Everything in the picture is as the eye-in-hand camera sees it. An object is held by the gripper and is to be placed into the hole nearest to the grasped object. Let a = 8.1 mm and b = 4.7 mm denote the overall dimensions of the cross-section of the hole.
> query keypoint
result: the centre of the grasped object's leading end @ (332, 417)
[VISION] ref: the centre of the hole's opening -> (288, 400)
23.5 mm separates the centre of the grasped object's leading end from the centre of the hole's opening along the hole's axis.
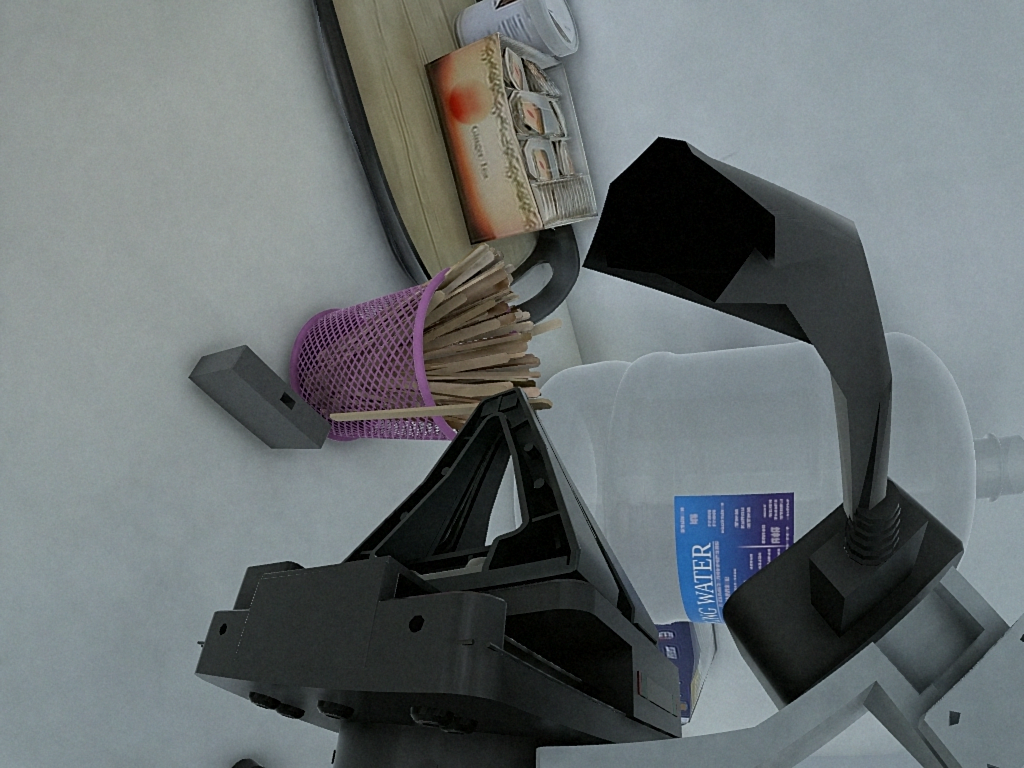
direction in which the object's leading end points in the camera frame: [-0.81, 0.08, 0.58]
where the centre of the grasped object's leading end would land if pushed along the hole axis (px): (299, 419)

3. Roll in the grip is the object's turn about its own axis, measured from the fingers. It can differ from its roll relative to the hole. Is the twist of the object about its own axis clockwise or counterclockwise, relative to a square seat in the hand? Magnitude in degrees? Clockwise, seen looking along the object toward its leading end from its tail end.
Hard to tell from this view: somewhere between 1.0° clockwise and 28.0° counterclockwise. I'd look again from closer, or from another side.

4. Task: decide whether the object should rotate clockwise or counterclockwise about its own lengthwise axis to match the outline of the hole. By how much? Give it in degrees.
Can't tell exactly from this view: somewhere between 17.0° clockwise and 12.0° counterclockwise. I'd look again from closer, or from another side.

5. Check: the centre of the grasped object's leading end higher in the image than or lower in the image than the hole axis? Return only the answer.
lower

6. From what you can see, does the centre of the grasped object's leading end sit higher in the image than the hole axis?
no

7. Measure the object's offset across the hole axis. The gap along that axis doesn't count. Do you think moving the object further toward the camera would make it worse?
No

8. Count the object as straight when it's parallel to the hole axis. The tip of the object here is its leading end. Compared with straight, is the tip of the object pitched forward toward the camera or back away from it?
The tip is pitched back away from the camera.

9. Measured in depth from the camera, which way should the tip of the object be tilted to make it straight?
Toward the camera
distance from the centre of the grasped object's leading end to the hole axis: 10.7 mm
